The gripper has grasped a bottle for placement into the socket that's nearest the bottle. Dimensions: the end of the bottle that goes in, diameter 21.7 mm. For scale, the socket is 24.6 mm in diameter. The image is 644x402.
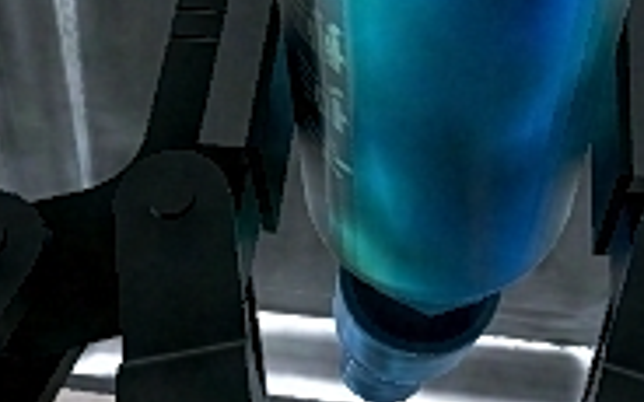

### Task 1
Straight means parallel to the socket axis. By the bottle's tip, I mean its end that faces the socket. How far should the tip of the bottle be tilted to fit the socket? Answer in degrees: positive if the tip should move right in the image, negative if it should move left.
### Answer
-8°
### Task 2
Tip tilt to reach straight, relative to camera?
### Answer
3° toward the camera.
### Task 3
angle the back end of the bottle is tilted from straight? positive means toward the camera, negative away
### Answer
+3°
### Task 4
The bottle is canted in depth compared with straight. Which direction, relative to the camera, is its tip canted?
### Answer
Away from the camera
